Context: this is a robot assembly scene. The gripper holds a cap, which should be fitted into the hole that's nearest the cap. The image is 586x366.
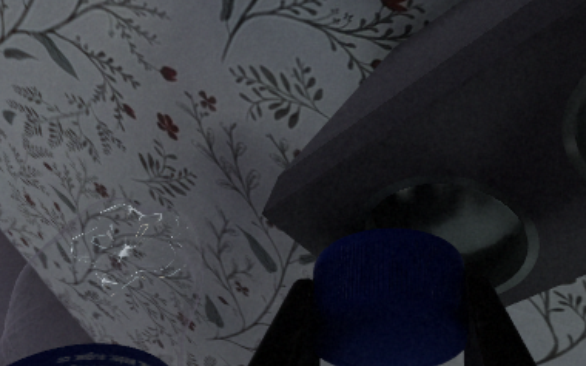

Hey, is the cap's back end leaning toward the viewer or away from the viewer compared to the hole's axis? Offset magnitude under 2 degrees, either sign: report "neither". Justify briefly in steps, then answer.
Leading end at (389, 271)
10 mm back along its center line: (390, 328)
If it were straight, that would be at (382, 324)
The difference has a component of 4.0 px away from the viewer
At about 3.3 px/mm, that's 4.0 / 3.3 = 1.2 mm
Its back end leans asin(1.2 / 10) = 7° that way, so its leading end points toward the viewer
Answer: away
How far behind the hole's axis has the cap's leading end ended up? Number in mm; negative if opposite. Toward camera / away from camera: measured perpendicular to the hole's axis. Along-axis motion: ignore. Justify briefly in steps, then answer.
Leading end at (389, 271), hole at (444, 243)
Gap along the axis ≈ 7.1 mm
Pushed straight in, it lands at (393, 239)
Its miss has a component of 1.7 px away from the viewer
Scale that way ≈ 3.18 px/mm
Offset = 1.7 / 3.18 = 0.5 mm
Answer: 0.5
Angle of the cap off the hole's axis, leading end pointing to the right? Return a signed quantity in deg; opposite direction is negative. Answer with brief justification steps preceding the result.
Leading end at (389, 271)
10 mm back along its center line: (390, 328)
If it were straight, that would be at (382, 324)
The difference has a component of 7.9 px to the right
At about 5.51 px/mm, that's 7.9 / 5.51 = 1.4 mm
Its back end leans asin(1.4 / 10) = 8° that way, so its leading end points to the left
Answer: -8
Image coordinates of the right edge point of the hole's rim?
(527, 253)
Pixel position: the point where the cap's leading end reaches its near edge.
(391, 227)
